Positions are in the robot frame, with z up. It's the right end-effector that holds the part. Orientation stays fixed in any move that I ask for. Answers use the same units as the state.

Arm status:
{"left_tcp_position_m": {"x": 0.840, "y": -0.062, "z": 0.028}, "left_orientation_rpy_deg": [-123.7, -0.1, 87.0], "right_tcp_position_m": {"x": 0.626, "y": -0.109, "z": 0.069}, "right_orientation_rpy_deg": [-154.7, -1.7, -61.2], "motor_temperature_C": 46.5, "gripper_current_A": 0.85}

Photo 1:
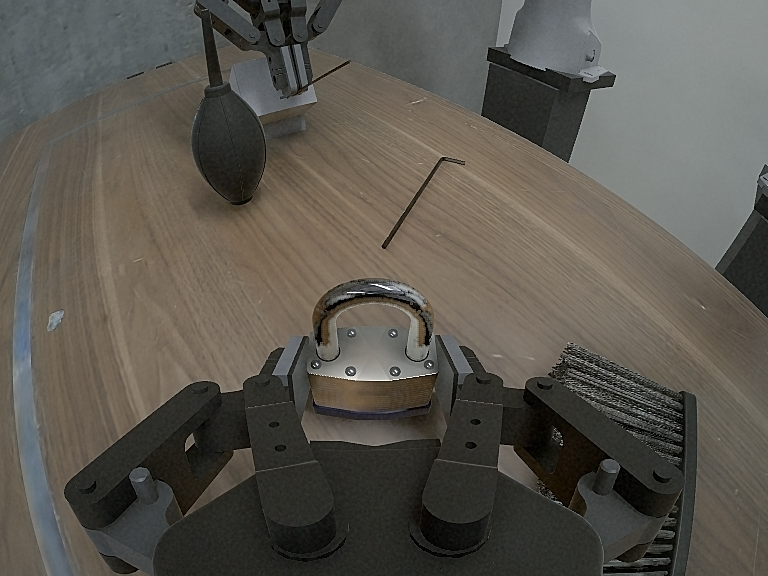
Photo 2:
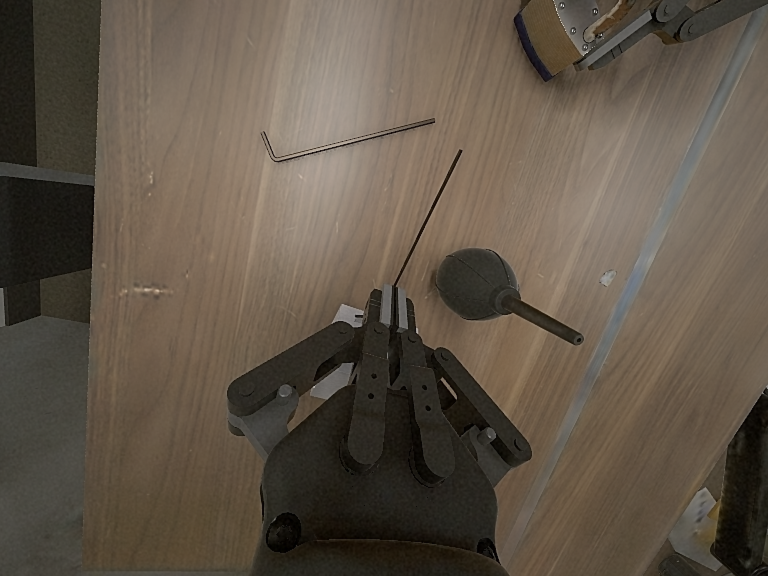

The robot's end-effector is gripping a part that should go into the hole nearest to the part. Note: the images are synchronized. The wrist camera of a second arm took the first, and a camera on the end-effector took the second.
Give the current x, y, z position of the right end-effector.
{"x": 0.626, "y": -0.109, "z": 0.069}
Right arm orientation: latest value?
[-154.7, -1.7, -61.2]
